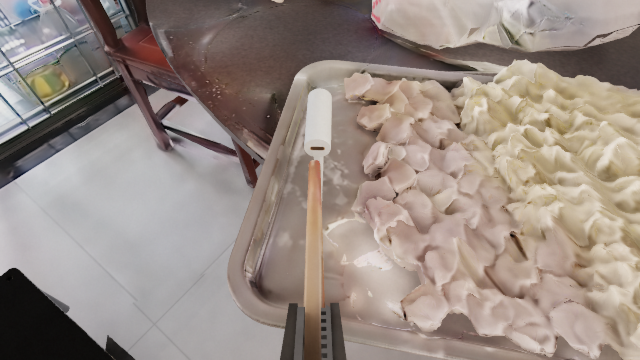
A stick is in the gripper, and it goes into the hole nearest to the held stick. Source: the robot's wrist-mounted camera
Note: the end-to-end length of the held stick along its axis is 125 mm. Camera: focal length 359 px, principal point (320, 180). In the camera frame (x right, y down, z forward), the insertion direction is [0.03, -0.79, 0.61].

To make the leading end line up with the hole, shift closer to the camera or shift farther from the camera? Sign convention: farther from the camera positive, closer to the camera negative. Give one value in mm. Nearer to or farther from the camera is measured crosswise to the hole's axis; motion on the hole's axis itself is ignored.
-4
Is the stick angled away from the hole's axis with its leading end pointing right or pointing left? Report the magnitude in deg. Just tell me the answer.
Left, 1.9°
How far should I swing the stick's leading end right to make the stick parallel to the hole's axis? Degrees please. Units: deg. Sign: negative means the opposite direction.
1.9
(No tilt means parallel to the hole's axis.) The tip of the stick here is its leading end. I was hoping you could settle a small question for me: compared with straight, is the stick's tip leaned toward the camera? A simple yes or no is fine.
No
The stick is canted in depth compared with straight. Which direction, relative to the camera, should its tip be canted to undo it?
Toward the camera
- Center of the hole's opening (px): (317, 148)
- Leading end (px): (314, 161)
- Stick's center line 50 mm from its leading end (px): (314, 224)
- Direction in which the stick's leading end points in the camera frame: [-0.01, -0.69, 0.72]
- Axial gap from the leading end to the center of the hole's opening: 7 mm
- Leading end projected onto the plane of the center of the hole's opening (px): (315, 152)
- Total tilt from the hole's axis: 9.1°
